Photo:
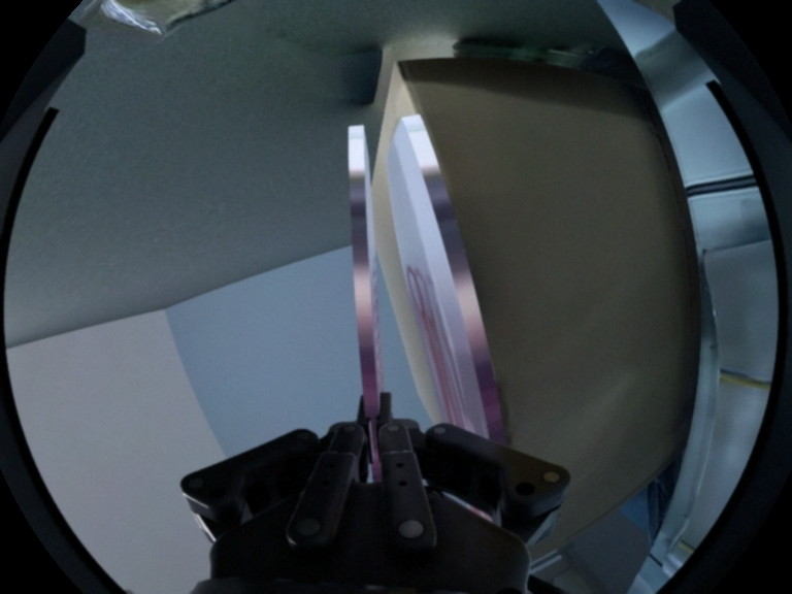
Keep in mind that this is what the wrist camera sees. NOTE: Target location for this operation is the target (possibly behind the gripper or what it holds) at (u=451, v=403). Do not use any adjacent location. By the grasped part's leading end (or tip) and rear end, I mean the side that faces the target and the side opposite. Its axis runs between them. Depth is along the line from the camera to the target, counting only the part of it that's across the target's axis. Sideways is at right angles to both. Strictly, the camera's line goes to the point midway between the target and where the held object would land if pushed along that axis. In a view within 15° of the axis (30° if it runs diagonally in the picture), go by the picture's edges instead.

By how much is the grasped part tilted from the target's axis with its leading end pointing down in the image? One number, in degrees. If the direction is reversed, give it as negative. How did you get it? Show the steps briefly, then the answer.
Leading end at [382, 390]
10 mm back along its center line: [366, 391]
If it were straight, that would be at [367, 394]
The difference has a component of 3.6 px up in the image
At about 1.51 px/mm, that's 3.6 / 1.51 = 2.4 mm
Its rear end leans asin(2.4 / 10) = 14° that way, so its leading end points down in the image
=> 14

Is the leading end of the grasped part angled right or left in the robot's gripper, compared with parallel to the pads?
right
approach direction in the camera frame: [0.95, -0.28, 0.10]
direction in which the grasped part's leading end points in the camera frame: [1.00, -0.06, 0.03]
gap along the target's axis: 38.1 mm
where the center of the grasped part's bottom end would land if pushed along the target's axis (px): [437, 372]
